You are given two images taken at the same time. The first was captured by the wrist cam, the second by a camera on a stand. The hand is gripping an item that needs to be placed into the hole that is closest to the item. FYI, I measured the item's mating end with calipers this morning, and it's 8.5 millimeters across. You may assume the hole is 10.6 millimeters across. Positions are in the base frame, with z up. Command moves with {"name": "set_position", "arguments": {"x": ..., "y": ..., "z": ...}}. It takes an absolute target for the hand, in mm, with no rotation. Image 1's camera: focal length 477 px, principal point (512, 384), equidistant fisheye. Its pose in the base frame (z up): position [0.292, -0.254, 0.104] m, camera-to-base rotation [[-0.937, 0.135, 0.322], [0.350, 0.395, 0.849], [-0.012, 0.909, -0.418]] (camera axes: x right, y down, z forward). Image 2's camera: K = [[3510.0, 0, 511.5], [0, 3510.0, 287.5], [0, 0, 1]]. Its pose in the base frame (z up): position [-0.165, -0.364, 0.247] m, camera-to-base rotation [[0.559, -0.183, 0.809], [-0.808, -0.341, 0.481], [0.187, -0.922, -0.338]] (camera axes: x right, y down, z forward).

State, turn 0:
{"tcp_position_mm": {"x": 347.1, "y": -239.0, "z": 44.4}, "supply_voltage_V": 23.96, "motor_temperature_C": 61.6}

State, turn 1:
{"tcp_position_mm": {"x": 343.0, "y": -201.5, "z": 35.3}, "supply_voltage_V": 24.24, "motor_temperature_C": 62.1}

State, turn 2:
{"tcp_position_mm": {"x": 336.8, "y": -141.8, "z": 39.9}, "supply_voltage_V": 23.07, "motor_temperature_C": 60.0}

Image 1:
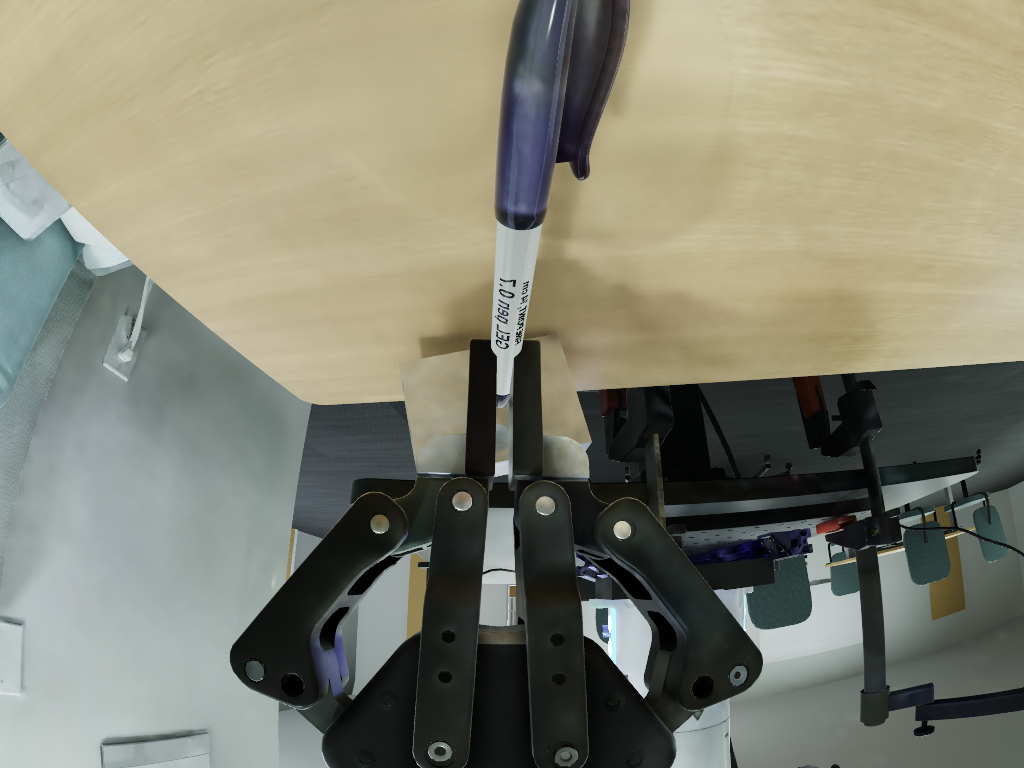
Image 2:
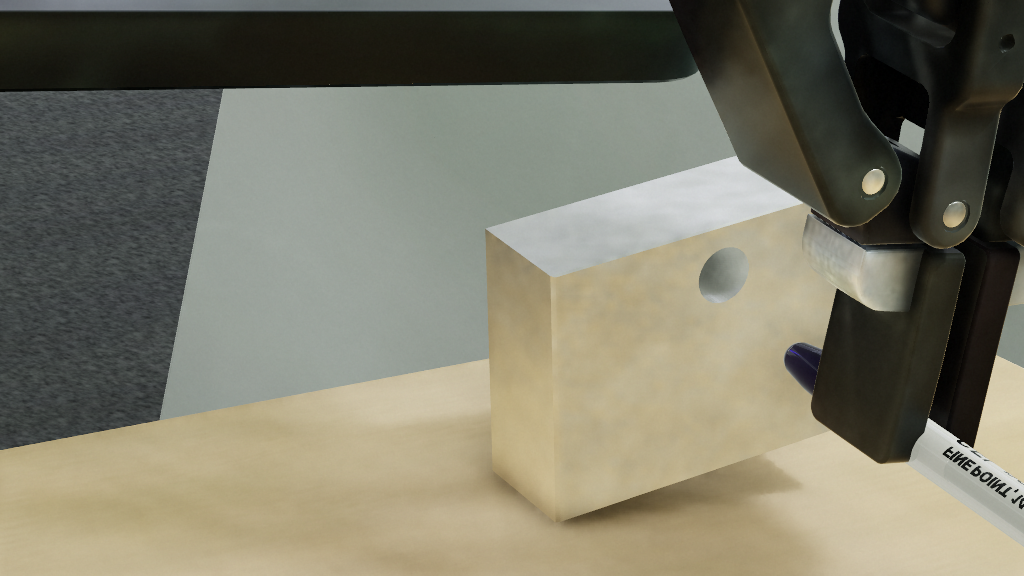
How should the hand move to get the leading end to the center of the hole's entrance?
{"name": "set_position", "arguments": {"x": 346.6, "y": -120.3, "z": 44.8}}

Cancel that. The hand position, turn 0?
{"x": 347.1, "y": -239.0, "z": 44.4}

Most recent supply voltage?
23.07 V
